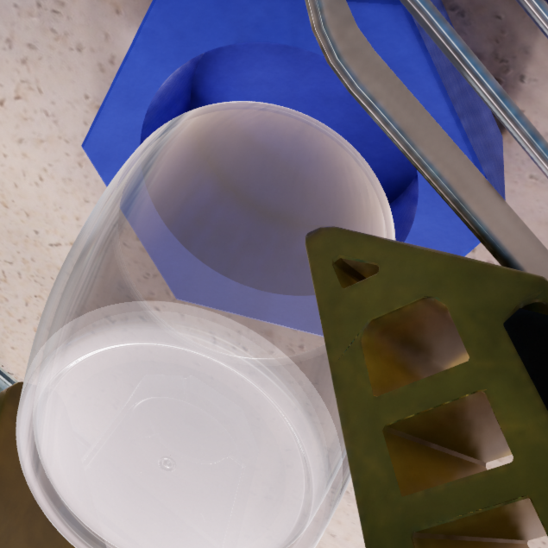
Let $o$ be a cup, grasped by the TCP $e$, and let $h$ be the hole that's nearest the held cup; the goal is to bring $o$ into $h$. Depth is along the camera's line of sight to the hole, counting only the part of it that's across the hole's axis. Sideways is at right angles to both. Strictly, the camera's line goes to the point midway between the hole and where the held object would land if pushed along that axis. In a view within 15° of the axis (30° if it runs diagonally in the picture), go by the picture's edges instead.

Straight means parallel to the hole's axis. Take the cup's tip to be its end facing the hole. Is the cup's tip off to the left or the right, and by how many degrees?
The left, 4°
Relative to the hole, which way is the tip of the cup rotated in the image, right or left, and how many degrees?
Left, 4 degrees
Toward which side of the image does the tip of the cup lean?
Left
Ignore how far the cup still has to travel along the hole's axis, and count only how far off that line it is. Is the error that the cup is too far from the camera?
Yes
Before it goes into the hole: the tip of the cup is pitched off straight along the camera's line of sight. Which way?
Away from the lens
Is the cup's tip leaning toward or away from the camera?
It's leaning away from the camera.
